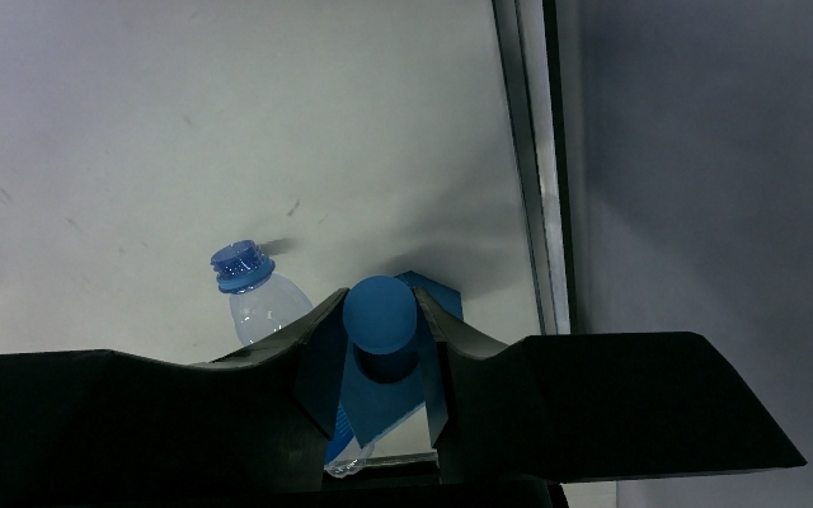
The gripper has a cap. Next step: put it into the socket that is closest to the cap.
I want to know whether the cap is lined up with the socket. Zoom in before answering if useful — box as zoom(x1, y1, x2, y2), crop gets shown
zoom(300, 240, 510, 450)
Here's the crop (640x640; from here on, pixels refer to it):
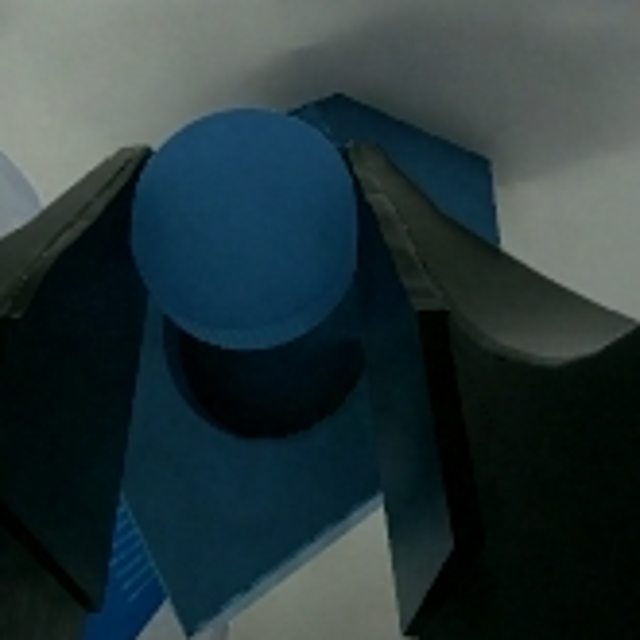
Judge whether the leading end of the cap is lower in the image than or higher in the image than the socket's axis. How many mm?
Higher, 8.5 mm
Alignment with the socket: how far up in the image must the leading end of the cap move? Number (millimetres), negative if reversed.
-8.5
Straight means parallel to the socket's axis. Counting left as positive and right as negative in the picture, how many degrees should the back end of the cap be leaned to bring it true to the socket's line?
11°
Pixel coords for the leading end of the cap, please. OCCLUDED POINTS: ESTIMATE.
x=251, y=237
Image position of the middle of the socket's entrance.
x=266, y=320
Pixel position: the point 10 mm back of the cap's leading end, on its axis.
x=244, y=215
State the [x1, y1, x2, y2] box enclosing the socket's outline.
[163, 214, 374, 439]
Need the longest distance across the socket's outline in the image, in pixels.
229 px
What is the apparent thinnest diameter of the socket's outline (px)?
208 px
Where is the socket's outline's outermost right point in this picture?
x=374, y=316
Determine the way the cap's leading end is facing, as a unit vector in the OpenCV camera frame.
[0.03, 0.49, 0.87]
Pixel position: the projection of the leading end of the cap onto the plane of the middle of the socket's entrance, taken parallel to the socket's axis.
x=288, y=267
